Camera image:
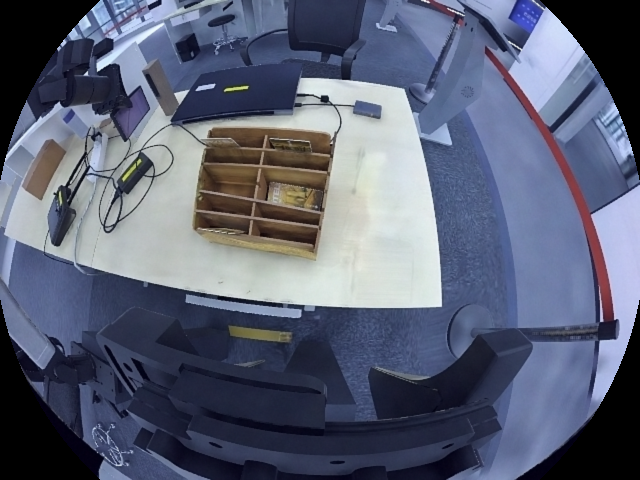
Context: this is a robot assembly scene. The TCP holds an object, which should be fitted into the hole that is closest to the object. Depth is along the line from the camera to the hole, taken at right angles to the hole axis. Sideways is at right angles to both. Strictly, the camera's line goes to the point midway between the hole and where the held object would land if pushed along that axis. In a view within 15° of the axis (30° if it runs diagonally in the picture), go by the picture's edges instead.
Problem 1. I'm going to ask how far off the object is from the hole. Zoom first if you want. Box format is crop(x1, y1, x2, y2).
crop(80, 60, 190, 170)
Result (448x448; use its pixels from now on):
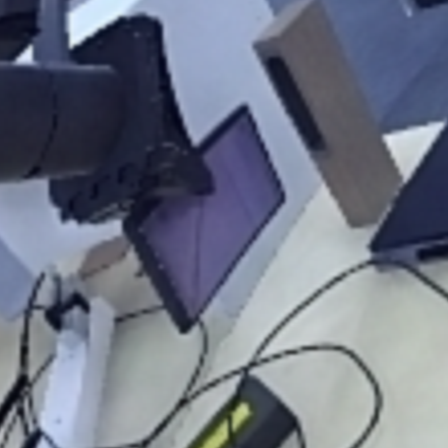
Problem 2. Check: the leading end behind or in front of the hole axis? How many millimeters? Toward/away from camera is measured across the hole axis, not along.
Can't tell exactly from this view: somewhere between 3.0 mm behind and 20.0 mm behind. I'd look again from closer, or from another side.
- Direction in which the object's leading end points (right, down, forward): [-0.18, -0.86, 0.48]
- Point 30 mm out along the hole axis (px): (276, 132)
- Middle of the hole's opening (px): (296, 105)
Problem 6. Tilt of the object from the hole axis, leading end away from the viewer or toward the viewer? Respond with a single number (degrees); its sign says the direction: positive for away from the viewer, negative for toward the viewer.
16
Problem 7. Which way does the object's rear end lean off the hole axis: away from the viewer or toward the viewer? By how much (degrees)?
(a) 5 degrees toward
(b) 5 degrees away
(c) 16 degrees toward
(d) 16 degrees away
c
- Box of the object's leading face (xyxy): [238, 100, 288, 201]
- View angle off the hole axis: 47 degrees
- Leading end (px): (263, 151)
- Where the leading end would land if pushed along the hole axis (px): (288, 119)
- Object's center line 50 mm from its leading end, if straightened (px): (227, 202)
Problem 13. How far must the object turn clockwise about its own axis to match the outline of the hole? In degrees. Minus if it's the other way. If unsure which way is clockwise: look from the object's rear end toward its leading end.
2
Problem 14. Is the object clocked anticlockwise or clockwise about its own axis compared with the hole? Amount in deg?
Anticlockwise, 2 degrees
